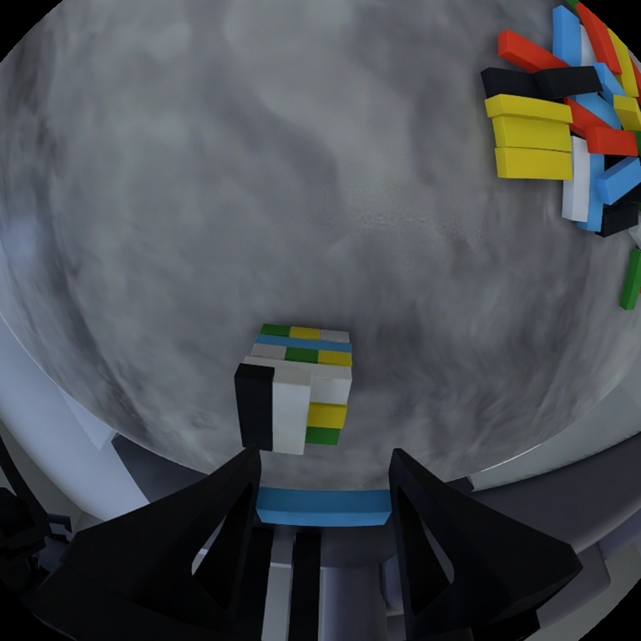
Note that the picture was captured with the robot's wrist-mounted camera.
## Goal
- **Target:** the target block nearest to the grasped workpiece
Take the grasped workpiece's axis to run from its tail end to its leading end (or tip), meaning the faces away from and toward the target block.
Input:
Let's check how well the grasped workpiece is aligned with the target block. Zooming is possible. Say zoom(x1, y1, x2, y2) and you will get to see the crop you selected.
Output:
zoom(220, 350, 440, 570)
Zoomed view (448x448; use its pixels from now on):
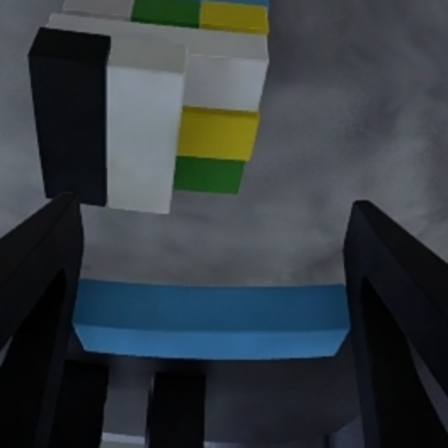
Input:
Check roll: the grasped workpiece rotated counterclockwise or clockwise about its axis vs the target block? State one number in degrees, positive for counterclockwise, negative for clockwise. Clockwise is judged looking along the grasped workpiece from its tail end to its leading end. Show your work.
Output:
Across its leading end, its midline runs from (85, 294) to (337, 299)
Matched to the target block, that would run from (84, 290) to (335, 303)
So it's rolled about 4° counterclockwise
Final answer: 4
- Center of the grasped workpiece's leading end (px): (211, 302)
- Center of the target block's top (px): (216, 138)
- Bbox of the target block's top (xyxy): [174, 112, 260, 162]
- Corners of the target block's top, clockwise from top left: (178, 112), (260, 118), (251, 162), (174, 156)
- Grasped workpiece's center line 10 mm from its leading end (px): (210, 346)
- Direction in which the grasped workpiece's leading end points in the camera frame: [0.02, -0.49, 0.87]
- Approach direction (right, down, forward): [0.02, -0.47, 0.88]
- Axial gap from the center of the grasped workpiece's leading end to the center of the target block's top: 44.6 mm
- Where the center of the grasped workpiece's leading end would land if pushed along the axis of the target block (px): (214, 144)
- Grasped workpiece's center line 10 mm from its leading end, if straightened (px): (210, 345)
